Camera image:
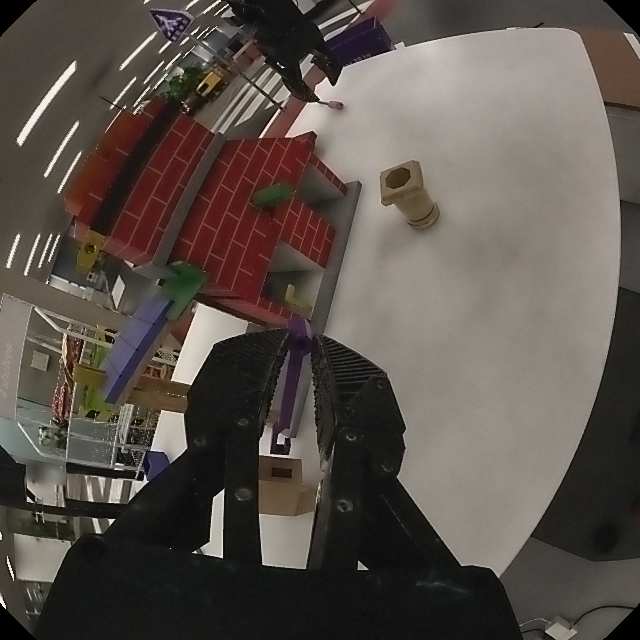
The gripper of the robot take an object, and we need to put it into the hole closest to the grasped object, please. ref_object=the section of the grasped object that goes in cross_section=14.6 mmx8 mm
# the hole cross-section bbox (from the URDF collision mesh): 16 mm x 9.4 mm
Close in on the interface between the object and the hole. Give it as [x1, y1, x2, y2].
[220, 380, 340, 500]
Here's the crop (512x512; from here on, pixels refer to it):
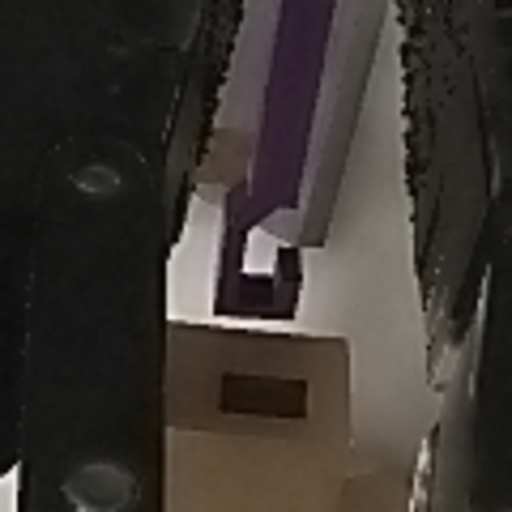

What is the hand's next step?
Turn the object 4° clockwise, as seen from its back end. Move the object 4.5 mm right and 10.6 mm closer to the camera. Then guide it straight in.

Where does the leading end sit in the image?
[253, 303]

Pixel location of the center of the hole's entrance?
[263, 396]

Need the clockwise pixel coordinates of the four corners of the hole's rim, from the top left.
[221, 372], [307, 380], [307, 420], [218, 411]

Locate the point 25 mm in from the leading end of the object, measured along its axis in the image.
[268, 212]

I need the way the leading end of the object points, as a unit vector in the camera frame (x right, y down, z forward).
[-0.19, 0.89, 0.41]

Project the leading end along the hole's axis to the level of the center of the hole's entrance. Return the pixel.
[246, 349]
